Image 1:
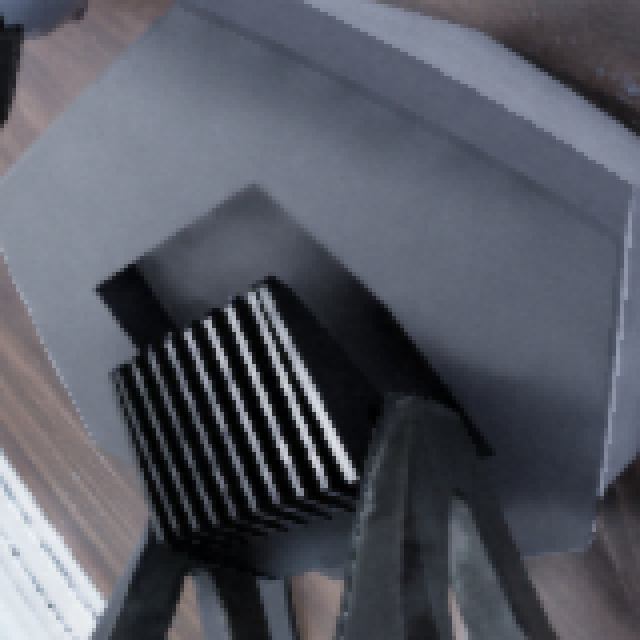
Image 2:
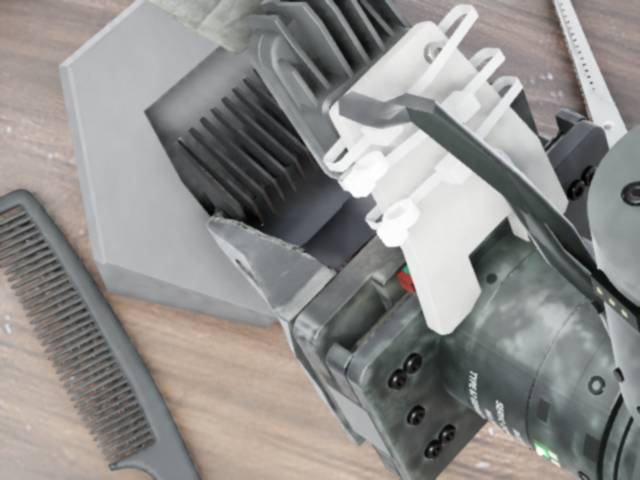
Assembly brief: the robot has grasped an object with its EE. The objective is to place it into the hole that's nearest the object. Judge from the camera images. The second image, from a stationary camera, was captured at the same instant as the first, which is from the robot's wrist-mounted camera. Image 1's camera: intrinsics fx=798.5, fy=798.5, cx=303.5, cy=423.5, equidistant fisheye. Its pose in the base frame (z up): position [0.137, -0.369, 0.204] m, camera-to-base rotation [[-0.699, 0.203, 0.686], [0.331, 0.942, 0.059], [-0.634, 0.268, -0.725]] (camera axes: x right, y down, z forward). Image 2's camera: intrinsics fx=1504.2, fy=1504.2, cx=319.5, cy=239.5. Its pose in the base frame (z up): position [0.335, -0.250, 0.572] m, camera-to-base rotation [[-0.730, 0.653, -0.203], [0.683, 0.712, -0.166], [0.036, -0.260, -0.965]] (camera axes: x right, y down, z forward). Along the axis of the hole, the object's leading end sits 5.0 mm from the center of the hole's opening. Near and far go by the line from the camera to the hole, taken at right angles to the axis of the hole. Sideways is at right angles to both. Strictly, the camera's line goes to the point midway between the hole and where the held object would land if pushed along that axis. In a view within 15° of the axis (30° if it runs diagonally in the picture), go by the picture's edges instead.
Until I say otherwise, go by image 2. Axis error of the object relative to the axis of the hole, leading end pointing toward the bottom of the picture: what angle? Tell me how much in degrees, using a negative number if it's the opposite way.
6

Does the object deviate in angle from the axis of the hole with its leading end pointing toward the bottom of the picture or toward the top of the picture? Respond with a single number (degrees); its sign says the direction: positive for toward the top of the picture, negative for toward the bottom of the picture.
-6

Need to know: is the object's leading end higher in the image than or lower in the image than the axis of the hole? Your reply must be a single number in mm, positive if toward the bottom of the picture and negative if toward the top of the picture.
8.6

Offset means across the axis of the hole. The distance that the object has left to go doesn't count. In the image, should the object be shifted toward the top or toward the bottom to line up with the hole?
Toward the top

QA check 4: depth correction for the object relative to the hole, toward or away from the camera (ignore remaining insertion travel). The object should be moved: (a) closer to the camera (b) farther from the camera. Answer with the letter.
a

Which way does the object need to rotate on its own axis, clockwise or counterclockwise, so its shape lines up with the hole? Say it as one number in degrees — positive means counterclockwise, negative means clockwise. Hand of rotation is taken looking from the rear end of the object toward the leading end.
-1
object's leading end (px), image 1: (288, 436)
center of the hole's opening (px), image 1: (275, 371)
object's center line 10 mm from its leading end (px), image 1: (265, 476)
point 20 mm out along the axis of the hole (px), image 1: (220, 456)
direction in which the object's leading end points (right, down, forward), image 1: [0.36, -0.64, 0.68]
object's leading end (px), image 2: (267, 165)
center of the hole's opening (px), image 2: (249, 135)
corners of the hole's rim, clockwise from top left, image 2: (132, 121), (257, 12), (361, 148), (242, 255)
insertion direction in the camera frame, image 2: [-0.36, -0.11, 0.93]
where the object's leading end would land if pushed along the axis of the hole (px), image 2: (262, 164)
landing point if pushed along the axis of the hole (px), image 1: (299, 416)
